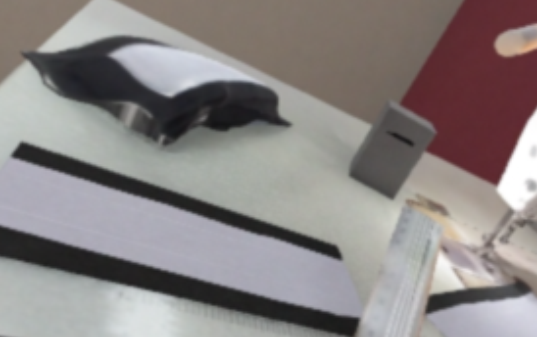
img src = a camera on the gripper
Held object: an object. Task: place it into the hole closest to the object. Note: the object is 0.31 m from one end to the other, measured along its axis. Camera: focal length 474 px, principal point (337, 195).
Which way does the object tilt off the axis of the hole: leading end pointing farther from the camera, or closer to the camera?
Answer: Closer
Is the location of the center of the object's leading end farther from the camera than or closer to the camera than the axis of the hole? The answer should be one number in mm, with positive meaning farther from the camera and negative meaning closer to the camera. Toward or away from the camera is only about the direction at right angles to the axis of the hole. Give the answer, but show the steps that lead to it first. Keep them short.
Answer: Leading end at (424, 215), hole at (400, 137)
Gap along the axis ≈ 203.3 mm
Pushed straight in, it lands at (401, 134)
Its miss has a component of 3.1 px closer to the camera
Scale that way ≈ 0.95 px/mm
Offset = 3.1 / 0.95 = 3.3 mm
Answer: -3.3
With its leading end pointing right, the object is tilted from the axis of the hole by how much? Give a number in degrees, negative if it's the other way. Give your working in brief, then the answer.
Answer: Leading end at (424, 215)
50 mm back along its center line: (408, 269)
If it were straight, that would be at (435, 254)
The difference has a component of 31.0 px left
At about 1.89 px/mm, that's 31.0 / 1.89 = 16.4 mm
Its rear end leans asin(16.4 / 50) = 19° that way, so its leading end points right
Answer: +19
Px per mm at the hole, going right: 1.0
